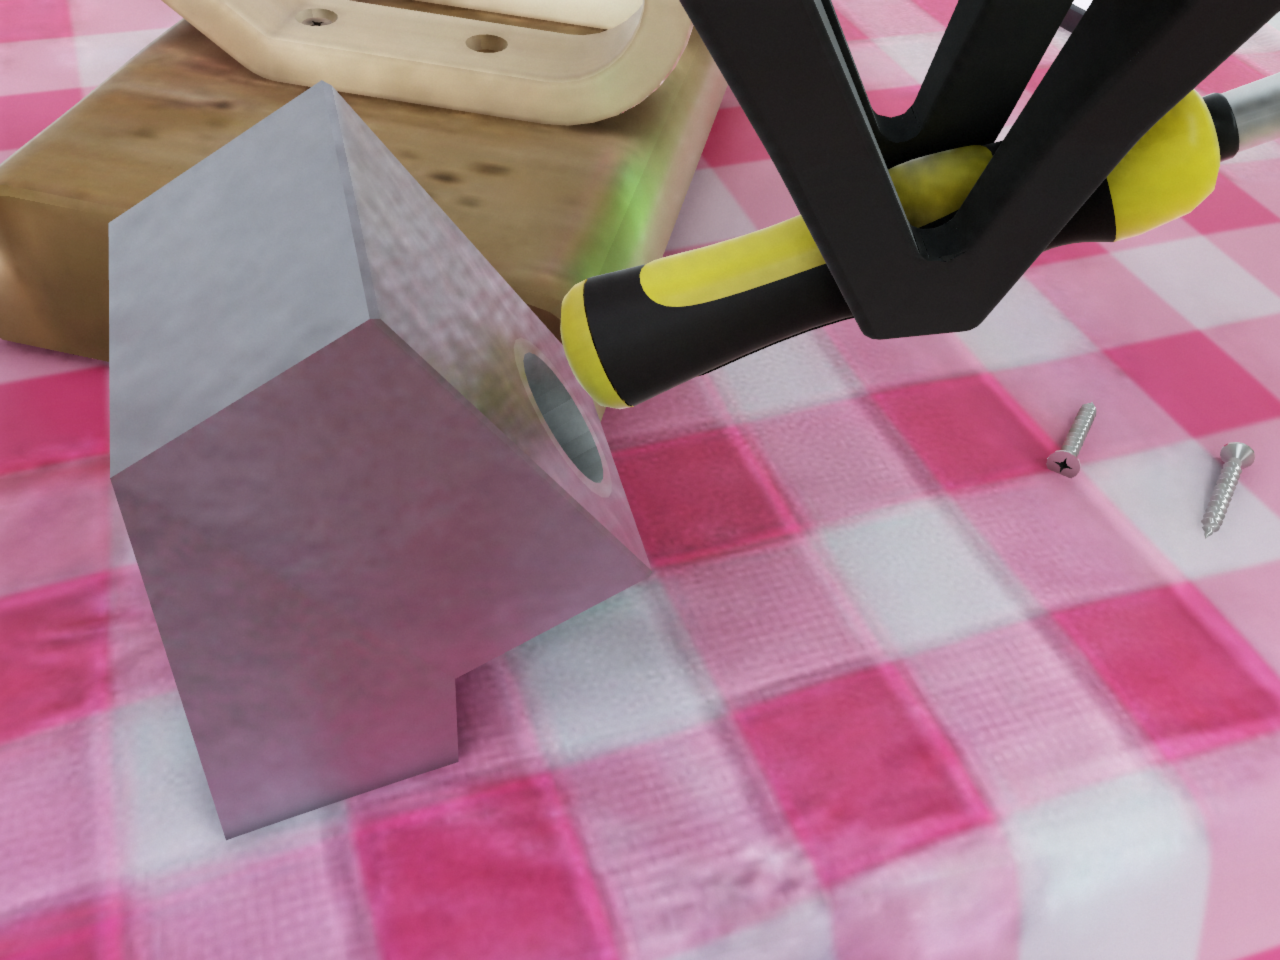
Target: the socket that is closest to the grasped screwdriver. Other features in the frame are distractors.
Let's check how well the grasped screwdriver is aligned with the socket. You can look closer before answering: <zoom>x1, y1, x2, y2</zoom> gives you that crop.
<zoom>380, 40, 870, 530</zoom>
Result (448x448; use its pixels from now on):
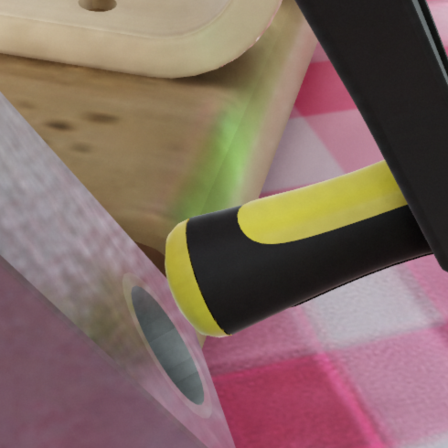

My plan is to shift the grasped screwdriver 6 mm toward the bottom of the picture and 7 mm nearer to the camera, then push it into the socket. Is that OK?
No. Tilt the grasped screwdriver's back end 10° toward the top of the picture and 5° further from the camera, pivoting on its leading end. Then make that move, and guide it straight in.

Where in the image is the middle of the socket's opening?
(168, 345)

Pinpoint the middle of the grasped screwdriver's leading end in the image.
(180, 287)

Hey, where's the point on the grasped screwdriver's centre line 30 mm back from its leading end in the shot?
(370, 220)

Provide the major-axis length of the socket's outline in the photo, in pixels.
136 px

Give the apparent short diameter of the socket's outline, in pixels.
32 px

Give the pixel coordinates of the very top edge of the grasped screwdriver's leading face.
(161, 236)

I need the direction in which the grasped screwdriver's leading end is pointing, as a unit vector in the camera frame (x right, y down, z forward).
[-0.92, 0.29, 0.26]

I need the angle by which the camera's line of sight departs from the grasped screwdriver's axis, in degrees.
74°

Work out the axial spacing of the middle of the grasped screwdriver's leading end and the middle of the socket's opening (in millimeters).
4 mm

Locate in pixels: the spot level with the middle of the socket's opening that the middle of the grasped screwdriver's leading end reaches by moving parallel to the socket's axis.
(155, 301)

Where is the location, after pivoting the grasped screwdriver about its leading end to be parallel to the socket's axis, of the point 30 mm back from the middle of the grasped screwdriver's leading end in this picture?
(356, 185)
